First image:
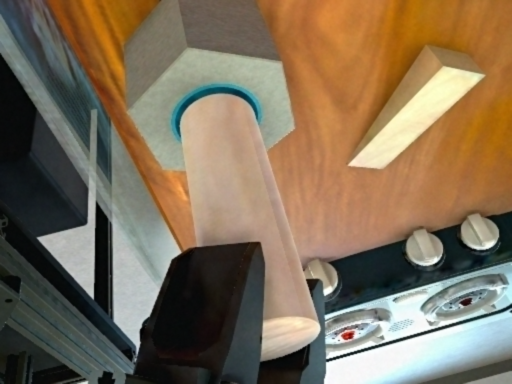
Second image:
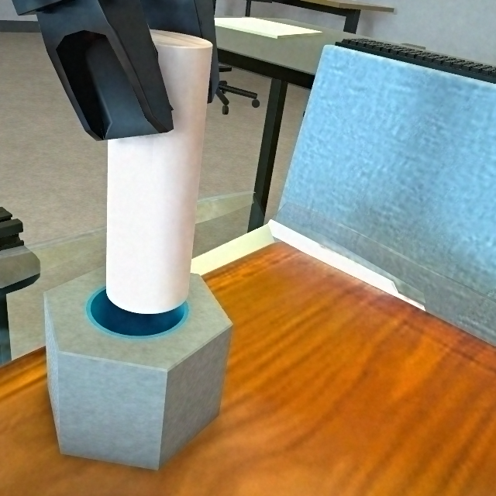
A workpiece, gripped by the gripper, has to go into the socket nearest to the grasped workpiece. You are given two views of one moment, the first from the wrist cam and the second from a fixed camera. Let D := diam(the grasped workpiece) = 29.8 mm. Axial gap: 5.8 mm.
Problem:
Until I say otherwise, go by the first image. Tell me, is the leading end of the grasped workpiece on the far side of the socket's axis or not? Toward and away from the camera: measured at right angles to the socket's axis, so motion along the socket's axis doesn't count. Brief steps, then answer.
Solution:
The first image: leading end at [217, 123], socket at [217, 121]
The second image: leading end at [147, 290], socket at [138, 307]
Let g be the gap along the axis, d the offset away from the first image's camera, and s the offset to the right in the first image
s ≈ 0.0 mm
In the first image it looks 0.9 mm out along the axis: 0.67 g + 0.74 d = 0.9
In the second image it looks 6.1 mm out along the axis: 0.82 g - 0.37 d - 0.44 s = 6.1
Solving: g = 5.7 mm, d = -3.9 mm
=> no

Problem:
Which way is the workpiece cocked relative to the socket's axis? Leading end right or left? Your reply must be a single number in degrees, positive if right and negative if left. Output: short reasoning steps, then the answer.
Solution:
Leading end at [217, 123]
50 mm back along its center line: [241, 227]
If it were straight, that would be at [242, 226]
The difference has a component of 0.9 px left
At about 3.1 px/mm, that's 0.9 / 3.1 = 0.3 mm
Its rear end leans asin(0.3 / 50) = 0° that way
=> 0
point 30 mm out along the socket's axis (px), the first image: [230, 175]
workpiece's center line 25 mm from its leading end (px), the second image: [151, 230]
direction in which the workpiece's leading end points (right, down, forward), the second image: [-0.13, 0.87, 0.47]
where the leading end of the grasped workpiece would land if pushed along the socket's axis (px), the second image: [146, 303]
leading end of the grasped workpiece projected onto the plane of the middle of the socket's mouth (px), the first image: [215, 114]
